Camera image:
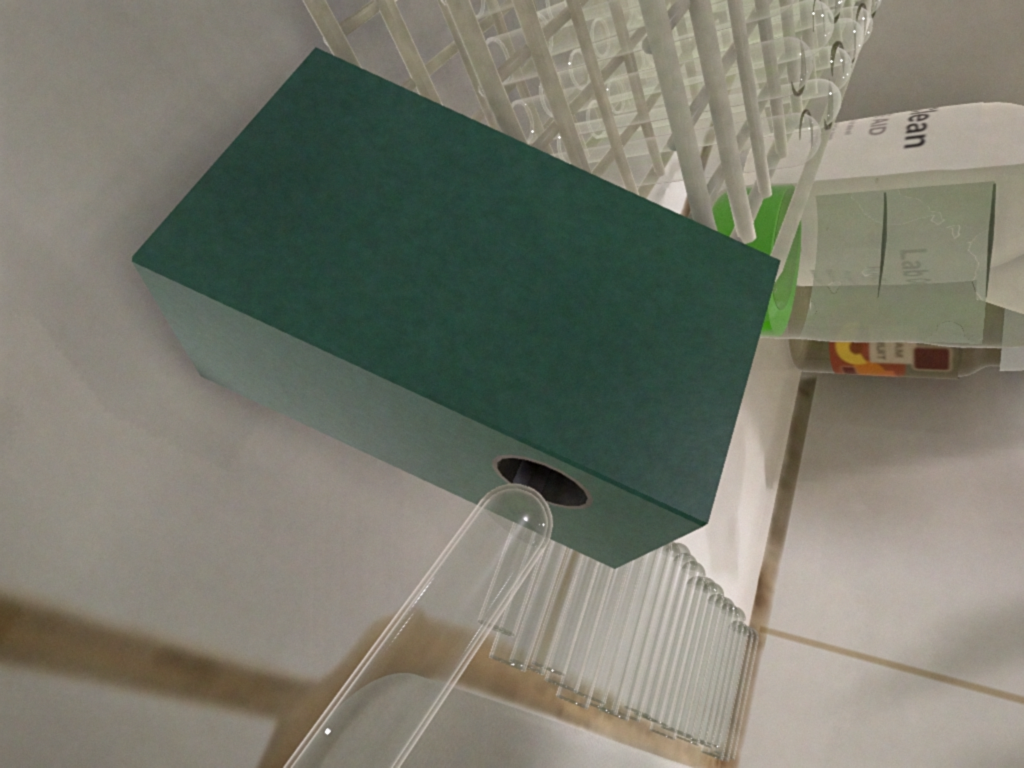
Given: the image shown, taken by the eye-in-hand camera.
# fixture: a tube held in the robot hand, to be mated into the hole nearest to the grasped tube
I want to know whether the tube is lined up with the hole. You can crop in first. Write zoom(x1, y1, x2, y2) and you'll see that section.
zoom(270, 308, 730, 768)
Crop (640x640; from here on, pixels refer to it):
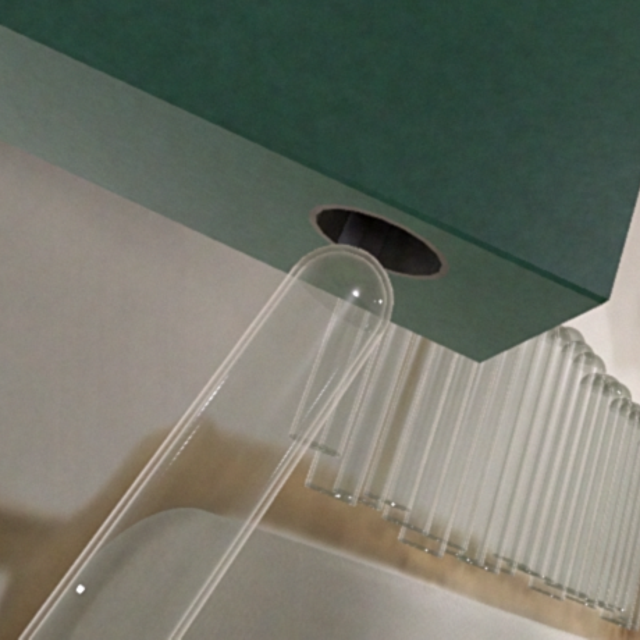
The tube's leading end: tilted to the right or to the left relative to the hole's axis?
Right
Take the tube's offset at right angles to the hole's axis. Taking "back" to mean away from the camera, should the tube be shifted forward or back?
forward
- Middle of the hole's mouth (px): (377, 243)
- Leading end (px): (368, 256)
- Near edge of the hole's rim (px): (387, 221)
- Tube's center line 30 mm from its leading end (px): (188, 512)
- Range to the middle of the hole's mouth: 9.5 cm
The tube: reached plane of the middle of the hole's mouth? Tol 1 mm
Yes
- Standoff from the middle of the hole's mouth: 0.5 mm
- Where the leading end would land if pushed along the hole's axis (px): (370, 252)
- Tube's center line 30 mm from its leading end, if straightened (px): (247, 549)
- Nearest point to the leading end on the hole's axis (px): (375, 247)
